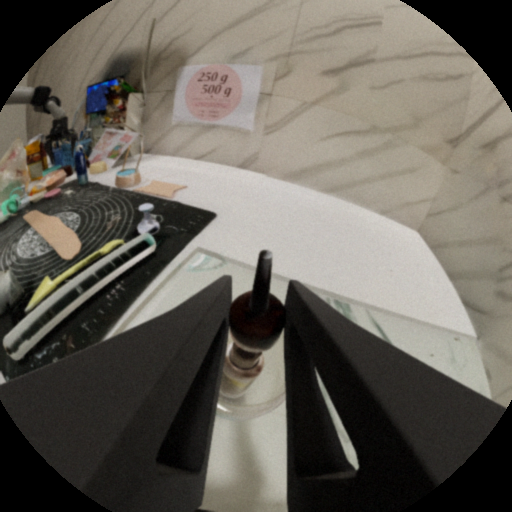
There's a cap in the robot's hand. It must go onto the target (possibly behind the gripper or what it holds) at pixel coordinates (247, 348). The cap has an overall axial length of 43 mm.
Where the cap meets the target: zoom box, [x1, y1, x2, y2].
[150, 210, 370, 430]
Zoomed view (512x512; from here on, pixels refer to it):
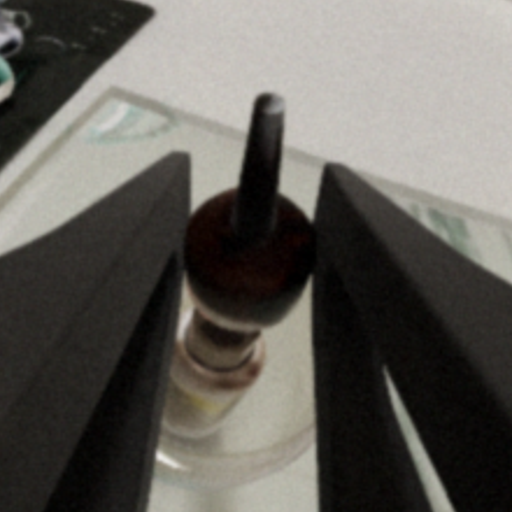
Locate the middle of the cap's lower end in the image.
[244, 280]
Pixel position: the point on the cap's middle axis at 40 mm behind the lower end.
[267, 117]
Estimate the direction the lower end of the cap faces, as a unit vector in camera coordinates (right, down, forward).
[-0.06, 0.72, 0.69]
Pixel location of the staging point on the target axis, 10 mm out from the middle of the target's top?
[234, 301]
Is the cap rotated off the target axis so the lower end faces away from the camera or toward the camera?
away
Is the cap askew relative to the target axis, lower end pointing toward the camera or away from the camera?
away
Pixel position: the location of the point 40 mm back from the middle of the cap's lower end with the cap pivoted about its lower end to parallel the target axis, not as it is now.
[308, 101]
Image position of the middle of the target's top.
[227, 321]
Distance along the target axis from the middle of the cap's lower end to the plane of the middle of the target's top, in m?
0.0245 m
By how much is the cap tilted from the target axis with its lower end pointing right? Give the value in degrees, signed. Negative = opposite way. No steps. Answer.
5
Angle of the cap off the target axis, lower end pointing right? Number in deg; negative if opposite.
5
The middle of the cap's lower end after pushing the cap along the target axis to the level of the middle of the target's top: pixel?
[224, 334]
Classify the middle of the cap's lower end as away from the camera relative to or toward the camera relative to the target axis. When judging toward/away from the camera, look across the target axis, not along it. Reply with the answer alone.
toward
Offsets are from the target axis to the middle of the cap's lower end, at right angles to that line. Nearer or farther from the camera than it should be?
nearer
